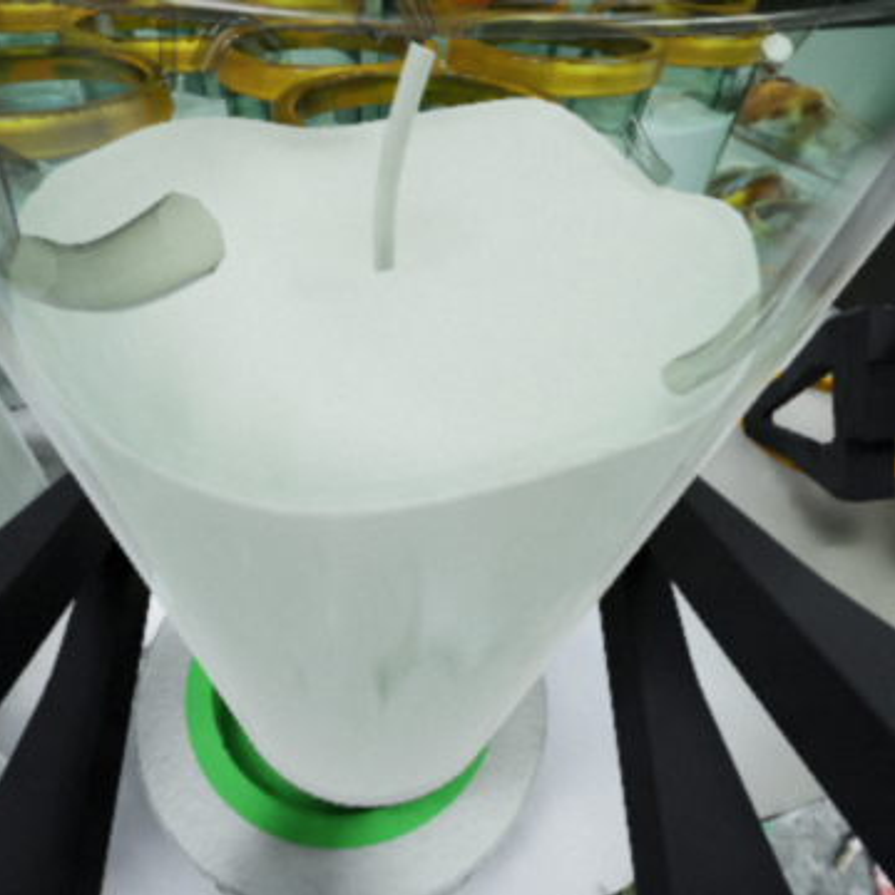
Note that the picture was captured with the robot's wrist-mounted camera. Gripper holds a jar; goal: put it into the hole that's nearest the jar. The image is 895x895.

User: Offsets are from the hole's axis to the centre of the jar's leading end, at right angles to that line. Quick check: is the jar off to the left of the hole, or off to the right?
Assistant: It's off to the right.
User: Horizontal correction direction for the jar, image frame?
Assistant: left
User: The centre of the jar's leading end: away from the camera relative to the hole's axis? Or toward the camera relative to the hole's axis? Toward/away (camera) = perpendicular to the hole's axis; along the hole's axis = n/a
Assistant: Toward
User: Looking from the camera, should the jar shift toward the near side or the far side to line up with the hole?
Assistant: Far side
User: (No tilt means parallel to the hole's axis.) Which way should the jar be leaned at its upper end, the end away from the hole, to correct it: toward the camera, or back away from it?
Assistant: Back away from it
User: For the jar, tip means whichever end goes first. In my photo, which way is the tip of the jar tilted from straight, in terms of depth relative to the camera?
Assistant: Away from the camera
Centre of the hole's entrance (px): (343, 672)
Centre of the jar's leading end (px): (369, 654)
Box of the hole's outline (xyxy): [212, 565, 472, 814]
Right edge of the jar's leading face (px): (505, 651)
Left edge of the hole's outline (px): (213, 675)
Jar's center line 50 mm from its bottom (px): (373, 562)
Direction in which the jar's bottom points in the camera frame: [-0.03, 0.57, 0.82]
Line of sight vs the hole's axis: 25°
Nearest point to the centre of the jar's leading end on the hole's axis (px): (342, 649)
